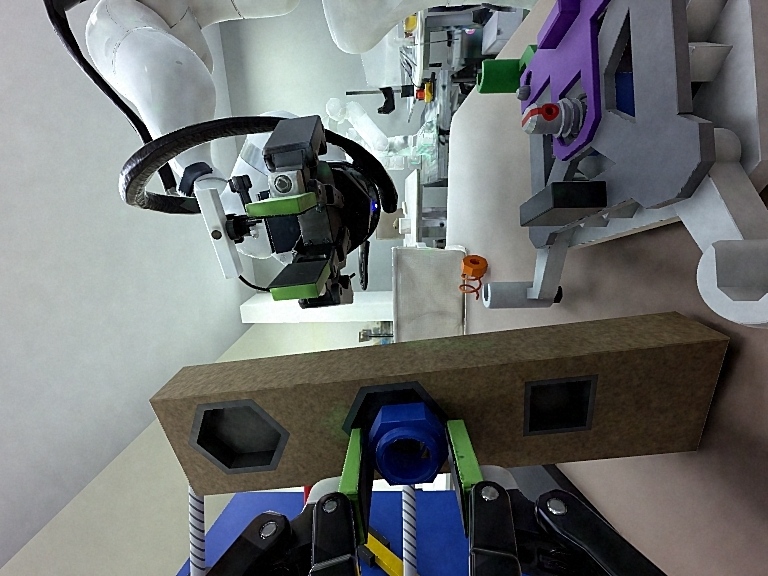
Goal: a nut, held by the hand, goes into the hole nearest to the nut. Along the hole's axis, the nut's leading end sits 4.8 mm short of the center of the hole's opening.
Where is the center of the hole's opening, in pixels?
(394, 423)
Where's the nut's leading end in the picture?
(406, 434)
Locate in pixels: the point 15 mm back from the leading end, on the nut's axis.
(407, 458)
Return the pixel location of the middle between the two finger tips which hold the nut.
(407, 441)
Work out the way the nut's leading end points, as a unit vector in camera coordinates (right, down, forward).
[0.04, -0.24, 0.97]
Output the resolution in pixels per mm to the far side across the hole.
1.6
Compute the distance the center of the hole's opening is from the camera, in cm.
16.7 cm
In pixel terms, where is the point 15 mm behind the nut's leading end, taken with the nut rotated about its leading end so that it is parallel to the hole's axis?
(408, 461)
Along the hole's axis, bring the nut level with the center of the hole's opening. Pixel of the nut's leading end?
(405, 427)
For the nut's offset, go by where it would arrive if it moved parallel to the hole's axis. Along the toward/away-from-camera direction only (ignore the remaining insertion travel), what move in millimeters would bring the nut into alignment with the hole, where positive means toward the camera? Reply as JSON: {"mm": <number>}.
{"mm": 3}
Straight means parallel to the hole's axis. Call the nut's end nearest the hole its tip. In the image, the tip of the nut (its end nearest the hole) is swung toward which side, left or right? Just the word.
right
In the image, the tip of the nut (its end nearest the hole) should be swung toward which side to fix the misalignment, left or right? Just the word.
left
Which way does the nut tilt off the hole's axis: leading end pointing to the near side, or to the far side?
Far side
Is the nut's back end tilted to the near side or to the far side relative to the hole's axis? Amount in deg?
Near side, 6.7°
